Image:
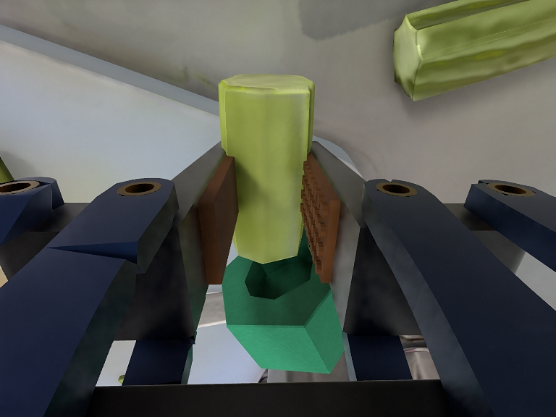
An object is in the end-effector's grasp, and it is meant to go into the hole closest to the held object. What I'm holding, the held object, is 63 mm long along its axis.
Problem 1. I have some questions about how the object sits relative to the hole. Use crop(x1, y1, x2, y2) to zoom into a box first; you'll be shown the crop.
crop(50, 90, 370, 410)
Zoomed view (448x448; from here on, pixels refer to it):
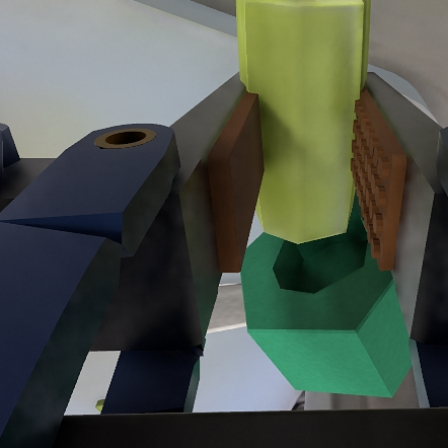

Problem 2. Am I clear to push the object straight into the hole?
No. Swing the object's rear end 21° to the left and 9° away from the viewer, pivoting on its leading end. Shift the object 1.3 mm to the left and 2.8 mm toward the viewer. Then push it straight in.
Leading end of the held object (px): [305, 211]
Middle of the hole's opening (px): [320, 249]
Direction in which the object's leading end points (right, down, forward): [-0.03, 0.82, 0.57]
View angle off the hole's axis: 48°
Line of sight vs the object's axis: 49°
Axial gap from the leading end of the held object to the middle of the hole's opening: 14.0 mm
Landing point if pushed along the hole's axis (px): [321, 241]
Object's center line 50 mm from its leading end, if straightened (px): [227, 61]
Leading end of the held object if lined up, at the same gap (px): [304, 218]
